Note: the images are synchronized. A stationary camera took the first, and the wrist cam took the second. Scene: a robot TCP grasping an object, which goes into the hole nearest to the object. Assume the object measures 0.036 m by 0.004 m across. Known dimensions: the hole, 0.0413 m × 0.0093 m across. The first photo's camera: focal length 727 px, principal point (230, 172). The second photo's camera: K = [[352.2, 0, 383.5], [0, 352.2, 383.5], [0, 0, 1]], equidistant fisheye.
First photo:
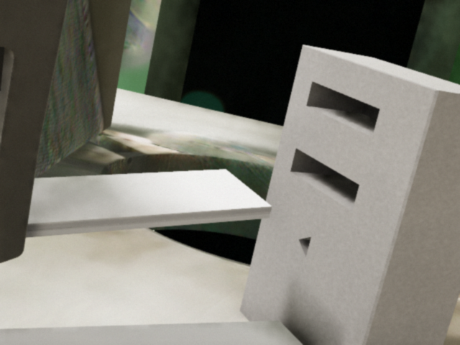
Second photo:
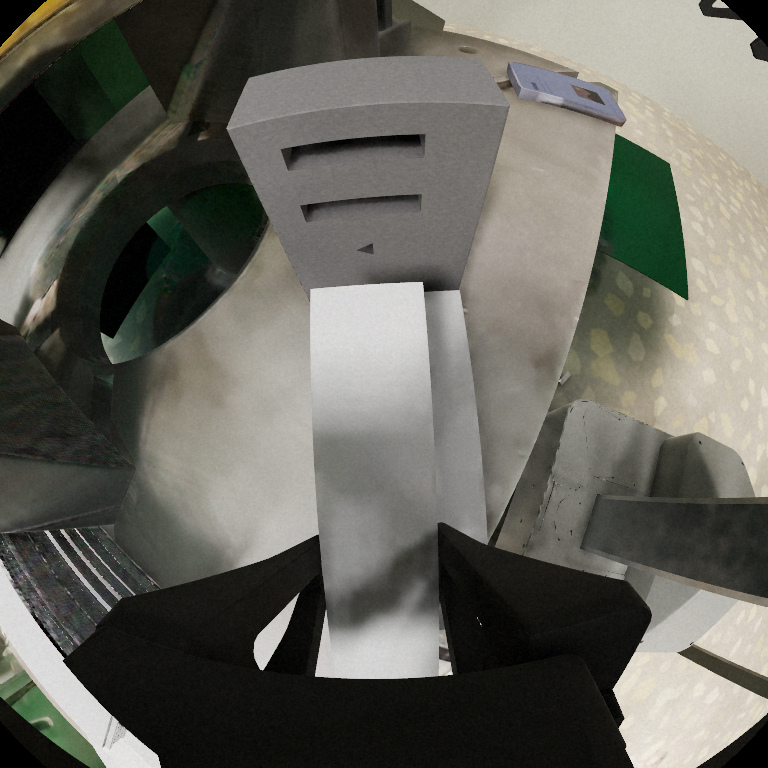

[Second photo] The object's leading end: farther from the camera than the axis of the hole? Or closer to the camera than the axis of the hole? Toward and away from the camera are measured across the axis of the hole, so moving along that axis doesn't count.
Farther
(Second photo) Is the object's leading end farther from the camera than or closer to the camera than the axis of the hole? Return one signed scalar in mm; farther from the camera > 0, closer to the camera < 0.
7.2
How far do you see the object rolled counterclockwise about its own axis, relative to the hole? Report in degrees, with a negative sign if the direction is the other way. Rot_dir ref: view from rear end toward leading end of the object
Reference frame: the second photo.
-0.5
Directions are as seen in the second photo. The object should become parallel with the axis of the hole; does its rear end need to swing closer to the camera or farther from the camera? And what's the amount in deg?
7.4° closer
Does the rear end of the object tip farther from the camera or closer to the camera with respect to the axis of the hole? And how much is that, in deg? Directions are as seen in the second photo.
7.4° farther
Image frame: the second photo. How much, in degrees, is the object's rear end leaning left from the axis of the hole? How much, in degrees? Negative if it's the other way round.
0.7
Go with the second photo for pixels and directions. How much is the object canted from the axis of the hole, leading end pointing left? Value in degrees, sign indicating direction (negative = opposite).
-0.7
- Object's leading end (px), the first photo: (246, 192)
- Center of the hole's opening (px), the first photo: (322, 177)
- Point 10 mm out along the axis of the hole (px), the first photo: (298, 175)
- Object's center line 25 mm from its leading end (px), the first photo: (177, 196)
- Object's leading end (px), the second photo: (366, 287)
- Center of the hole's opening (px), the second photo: (361, 207)
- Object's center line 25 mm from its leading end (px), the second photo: (369, 362)
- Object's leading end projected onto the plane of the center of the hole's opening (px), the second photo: (363, 220)
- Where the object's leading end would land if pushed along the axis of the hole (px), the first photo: (317, 196)
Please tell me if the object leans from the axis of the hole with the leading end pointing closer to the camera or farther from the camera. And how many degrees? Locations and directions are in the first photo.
3.3° closer
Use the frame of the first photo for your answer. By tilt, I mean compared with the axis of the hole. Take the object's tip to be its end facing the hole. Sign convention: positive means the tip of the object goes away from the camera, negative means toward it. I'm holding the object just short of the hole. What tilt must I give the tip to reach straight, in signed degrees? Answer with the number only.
3.3
